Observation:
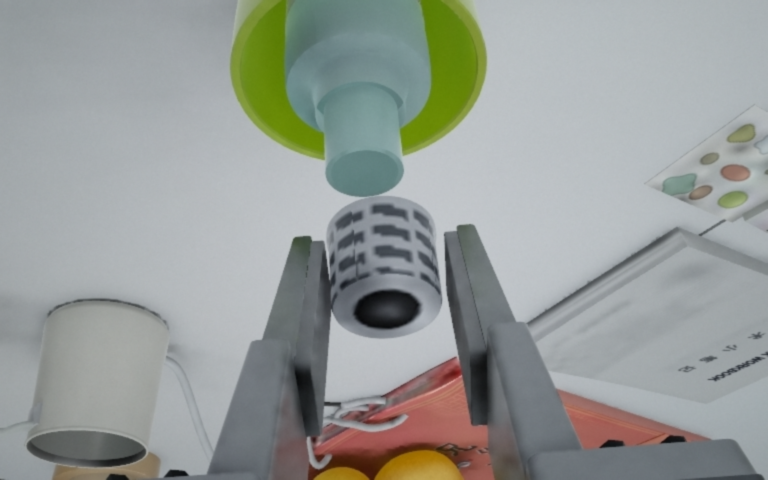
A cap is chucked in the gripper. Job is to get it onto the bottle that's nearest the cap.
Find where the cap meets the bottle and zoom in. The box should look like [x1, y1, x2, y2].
[220, 110, 470, 360]
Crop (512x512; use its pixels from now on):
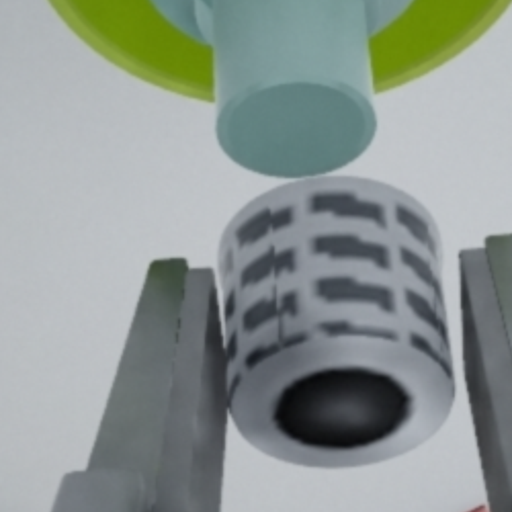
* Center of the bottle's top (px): (296, 129)
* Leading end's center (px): (329, 255)
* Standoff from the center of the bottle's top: 15.0 mm
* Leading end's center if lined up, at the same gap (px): (302, 226)
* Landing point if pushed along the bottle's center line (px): (323, 159)
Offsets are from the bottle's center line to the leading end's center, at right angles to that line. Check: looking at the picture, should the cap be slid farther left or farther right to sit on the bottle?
Farther left
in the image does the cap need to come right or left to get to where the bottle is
left
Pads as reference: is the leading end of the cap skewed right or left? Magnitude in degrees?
Left, 1°
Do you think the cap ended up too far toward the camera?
No
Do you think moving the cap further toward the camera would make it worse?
No
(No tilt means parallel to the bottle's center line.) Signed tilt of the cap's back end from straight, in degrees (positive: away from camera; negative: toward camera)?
-7°
